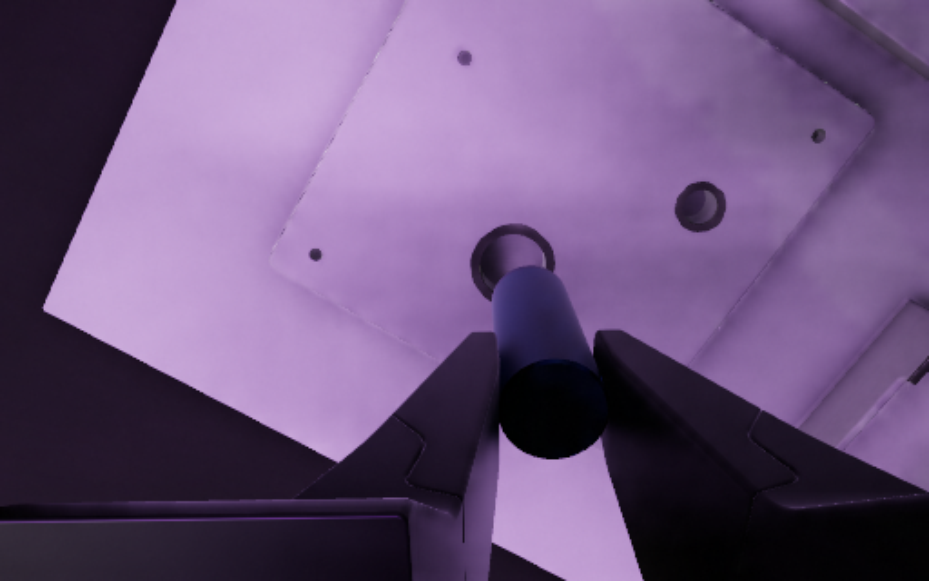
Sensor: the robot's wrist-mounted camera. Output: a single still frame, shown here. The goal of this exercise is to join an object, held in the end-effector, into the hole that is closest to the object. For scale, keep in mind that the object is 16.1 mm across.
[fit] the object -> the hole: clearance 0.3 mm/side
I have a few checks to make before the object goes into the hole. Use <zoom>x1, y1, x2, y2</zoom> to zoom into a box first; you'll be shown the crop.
<zoom>350, 140, 670, 460</zoom>
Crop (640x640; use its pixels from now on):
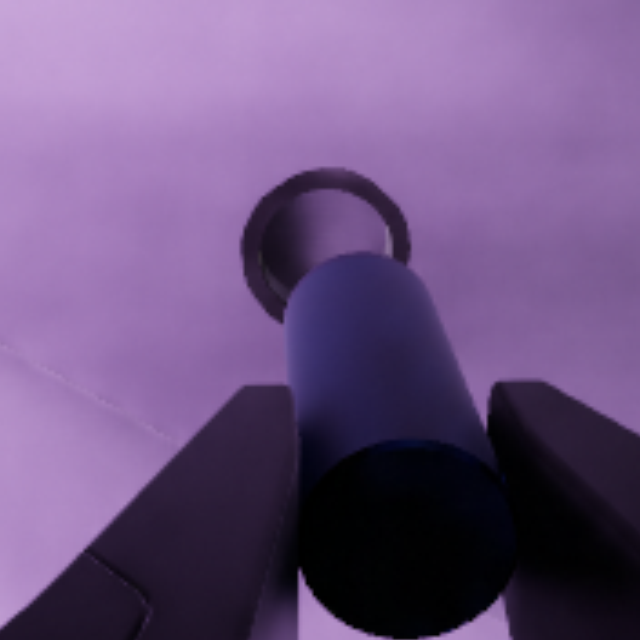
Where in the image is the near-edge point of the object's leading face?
(343, 252)
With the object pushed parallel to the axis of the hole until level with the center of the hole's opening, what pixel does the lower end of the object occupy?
(338, 238)
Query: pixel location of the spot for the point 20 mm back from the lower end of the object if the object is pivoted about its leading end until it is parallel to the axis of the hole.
(377, 396)
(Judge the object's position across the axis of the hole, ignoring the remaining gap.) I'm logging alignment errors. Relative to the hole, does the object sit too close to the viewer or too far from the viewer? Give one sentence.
It sits too close to the viewer.
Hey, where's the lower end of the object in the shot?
(359, 324)
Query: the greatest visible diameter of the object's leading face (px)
153
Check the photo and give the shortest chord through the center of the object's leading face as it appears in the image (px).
143
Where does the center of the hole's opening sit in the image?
(325, 254)
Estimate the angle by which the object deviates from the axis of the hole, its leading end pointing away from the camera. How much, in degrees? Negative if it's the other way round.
1
